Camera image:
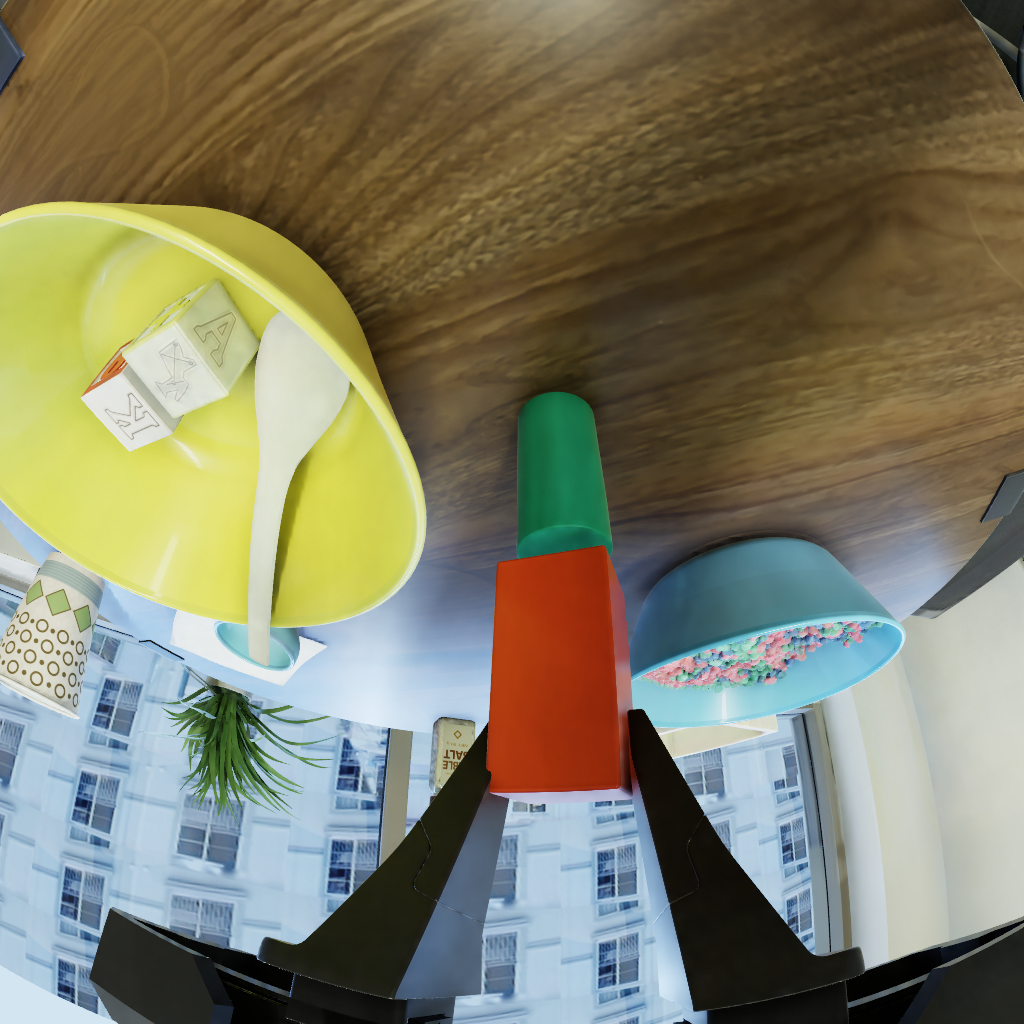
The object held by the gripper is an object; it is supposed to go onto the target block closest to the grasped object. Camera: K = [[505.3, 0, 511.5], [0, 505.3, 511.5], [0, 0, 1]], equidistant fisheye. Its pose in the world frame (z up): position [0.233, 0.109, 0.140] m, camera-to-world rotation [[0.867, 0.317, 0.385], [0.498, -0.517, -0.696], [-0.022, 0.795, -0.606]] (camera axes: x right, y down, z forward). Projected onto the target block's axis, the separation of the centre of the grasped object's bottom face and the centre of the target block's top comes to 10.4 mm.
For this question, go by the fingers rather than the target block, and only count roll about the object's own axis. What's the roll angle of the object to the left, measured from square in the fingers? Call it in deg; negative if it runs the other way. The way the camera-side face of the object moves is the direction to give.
+10
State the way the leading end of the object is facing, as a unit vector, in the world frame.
[0.01, 0.01, -1.00]
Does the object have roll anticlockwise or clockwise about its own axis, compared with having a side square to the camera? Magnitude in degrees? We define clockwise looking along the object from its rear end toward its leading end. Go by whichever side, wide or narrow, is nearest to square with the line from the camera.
14° anticlockwise
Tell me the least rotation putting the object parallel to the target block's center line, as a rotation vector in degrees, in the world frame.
[0, 0, 0]
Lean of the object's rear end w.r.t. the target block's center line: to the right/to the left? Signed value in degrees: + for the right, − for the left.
0
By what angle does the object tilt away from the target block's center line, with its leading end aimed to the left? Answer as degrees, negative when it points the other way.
0
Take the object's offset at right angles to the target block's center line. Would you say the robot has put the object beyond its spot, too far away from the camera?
No
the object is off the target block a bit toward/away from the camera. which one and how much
toward, 3.2 mm
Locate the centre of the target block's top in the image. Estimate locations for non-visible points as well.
(564, 553)
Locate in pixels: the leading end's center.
(564, 579)
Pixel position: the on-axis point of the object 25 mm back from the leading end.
(566, 663)
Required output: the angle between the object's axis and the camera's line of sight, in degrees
60
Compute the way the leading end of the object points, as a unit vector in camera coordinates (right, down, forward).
[0.03, -0.80, 0.60]
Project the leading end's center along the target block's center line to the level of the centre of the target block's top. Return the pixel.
(563, 548)
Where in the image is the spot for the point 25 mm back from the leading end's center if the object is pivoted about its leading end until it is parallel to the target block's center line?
(567, 663)
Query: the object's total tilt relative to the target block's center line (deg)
0
